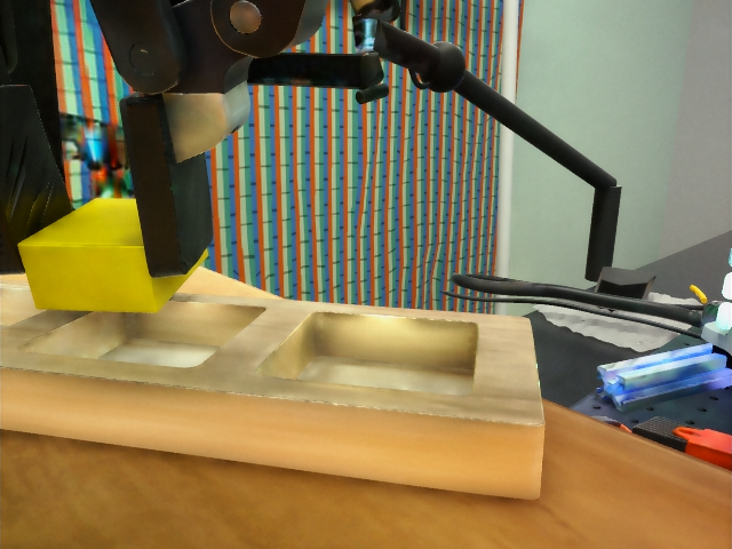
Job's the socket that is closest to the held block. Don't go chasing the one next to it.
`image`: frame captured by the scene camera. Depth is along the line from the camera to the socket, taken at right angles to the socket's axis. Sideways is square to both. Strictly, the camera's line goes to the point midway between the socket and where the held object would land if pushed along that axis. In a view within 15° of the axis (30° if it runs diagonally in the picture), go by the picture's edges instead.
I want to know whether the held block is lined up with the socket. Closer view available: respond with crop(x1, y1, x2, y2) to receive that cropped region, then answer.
crop(0, 110, 400, 510)
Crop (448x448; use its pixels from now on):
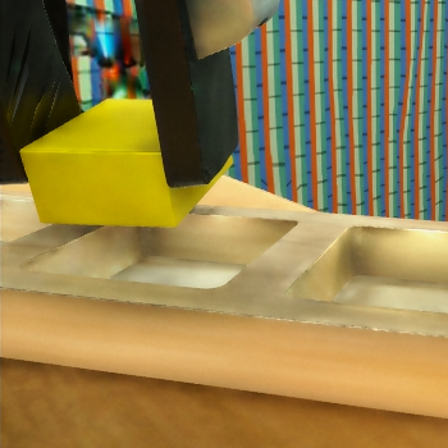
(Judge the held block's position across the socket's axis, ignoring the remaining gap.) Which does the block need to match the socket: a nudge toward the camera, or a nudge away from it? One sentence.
It needs a nudge toward the camera.
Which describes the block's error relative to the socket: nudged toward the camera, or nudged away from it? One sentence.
It's nudged away from the camera.
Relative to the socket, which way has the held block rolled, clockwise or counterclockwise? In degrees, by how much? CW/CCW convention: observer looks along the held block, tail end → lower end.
counterclockwise, 6°
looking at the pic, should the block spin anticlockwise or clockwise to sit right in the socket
clockwise
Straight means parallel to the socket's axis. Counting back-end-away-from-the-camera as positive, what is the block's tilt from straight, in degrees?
-9 degrees
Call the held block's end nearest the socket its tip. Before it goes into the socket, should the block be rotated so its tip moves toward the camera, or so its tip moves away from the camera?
It should be rotated so its tip moves toward the camera.
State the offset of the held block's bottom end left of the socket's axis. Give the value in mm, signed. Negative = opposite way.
4
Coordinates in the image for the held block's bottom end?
[145, 191]
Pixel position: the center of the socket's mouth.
[172, 243]
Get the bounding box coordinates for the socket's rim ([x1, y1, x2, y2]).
[11, 210, 301, 289]
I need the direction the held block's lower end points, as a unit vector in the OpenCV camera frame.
[0.02, 0.91, 0.41]
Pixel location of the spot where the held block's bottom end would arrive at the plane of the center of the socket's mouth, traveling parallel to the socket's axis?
[148, 222]
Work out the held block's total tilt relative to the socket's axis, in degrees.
11°
